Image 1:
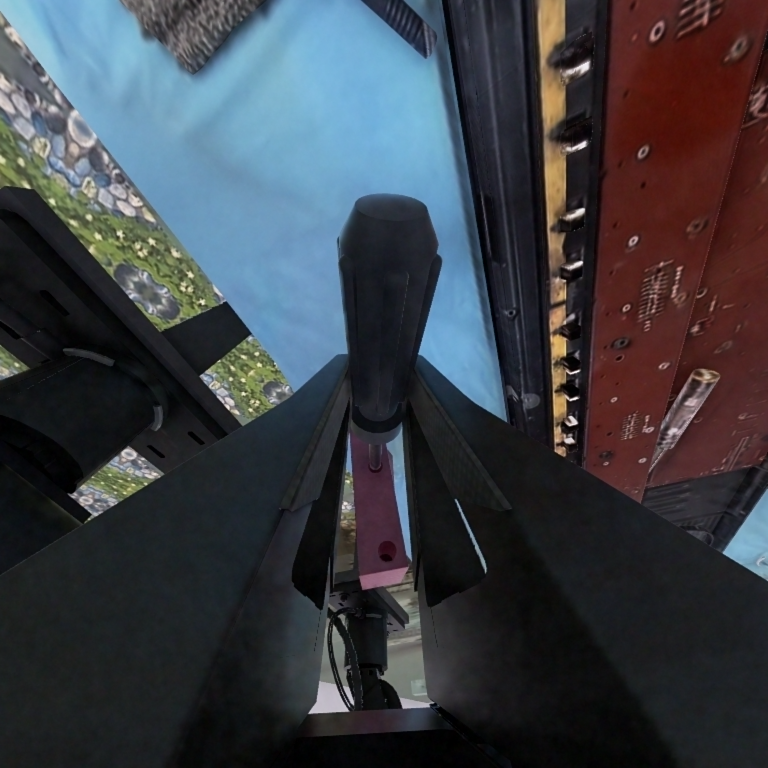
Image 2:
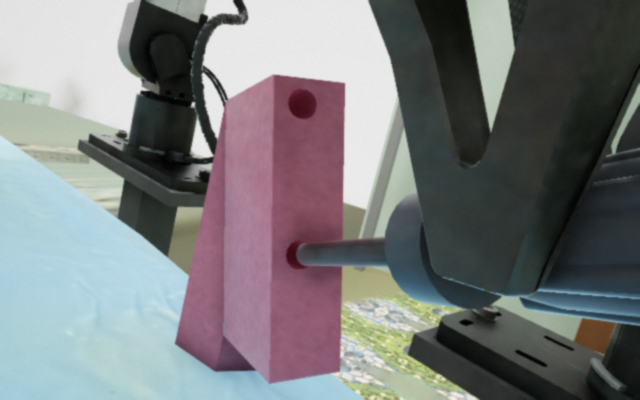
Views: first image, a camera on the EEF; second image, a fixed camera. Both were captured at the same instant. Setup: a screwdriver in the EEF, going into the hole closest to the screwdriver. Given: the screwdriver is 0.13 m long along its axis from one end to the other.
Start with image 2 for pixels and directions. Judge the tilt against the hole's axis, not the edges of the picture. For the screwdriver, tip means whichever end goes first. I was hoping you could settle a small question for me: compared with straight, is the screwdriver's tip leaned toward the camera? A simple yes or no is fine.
No
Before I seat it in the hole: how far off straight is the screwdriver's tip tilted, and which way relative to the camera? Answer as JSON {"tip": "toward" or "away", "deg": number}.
{"tip": "away", "deg": 2.7}
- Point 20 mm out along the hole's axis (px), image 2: (332, 265)
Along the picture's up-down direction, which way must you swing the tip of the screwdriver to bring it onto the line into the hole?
Upward
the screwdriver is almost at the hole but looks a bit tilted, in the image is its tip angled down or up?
its tip is angled down.
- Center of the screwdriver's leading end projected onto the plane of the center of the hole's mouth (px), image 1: (375, 466)
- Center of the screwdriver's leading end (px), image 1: (375, 465)
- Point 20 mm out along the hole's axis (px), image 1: (375, 448)
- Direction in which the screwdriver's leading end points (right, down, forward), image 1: [-0.05, 0.60, 0.80]
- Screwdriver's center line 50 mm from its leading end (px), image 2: (410, 250)
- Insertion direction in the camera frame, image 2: [-0.44, -0.03, 0.90]
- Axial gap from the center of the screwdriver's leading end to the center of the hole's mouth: 2.1 mm
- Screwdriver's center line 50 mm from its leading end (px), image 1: (378, 425)
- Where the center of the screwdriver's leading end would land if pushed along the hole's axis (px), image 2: (301, 253)
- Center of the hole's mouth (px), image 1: (375, 466)
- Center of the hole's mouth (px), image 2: (300, 254)
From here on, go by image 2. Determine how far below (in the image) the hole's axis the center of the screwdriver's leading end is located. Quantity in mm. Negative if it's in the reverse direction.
-0.5
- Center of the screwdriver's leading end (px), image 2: (304, 254)
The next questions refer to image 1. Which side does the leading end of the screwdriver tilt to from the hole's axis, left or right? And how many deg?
Left, 1.2 degrees
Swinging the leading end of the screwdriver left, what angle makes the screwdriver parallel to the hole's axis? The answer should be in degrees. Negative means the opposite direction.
-1.2
